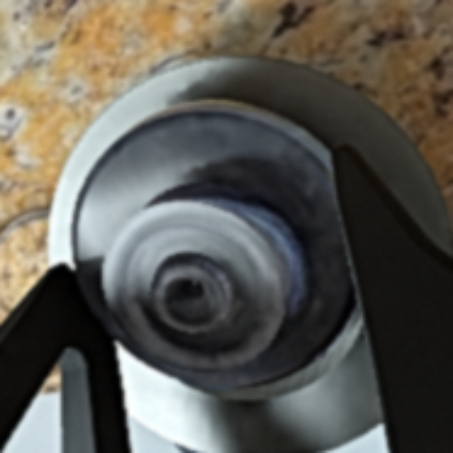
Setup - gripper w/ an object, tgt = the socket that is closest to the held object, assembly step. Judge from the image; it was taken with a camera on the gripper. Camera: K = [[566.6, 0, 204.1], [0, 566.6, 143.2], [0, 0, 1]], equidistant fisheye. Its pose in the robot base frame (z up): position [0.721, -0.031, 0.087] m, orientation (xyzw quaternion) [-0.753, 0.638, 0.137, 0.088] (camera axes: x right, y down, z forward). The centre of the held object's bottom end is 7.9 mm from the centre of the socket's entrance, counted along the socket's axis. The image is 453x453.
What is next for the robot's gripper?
Swing the object's back end 4° to the left and 8° toward the top of the picture, pivoting on its leading end. Move the object 7 mm toward the bottom of the picture. Then slide it straight in.

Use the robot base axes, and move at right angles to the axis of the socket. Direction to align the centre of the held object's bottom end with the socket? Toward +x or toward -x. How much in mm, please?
7 mm -x

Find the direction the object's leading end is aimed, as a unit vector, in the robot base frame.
[0.13, 0.10, -0.99]

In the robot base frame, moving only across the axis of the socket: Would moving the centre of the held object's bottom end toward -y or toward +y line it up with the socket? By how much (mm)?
1 mm -y

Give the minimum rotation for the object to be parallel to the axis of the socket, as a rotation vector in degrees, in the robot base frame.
[-6, 7, 0]

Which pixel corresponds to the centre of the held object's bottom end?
(217, 249)

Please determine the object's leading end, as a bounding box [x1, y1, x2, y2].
[82, 100, 367, 373]

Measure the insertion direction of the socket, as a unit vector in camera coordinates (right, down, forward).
[0.32, -0.04, 0.95]

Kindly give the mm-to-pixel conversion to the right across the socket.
5.3

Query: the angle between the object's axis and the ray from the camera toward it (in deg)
25

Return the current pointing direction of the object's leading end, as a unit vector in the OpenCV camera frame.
[0.24, -0.19, 0.95]

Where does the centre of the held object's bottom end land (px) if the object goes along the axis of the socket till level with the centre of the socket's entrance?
(230, 239)
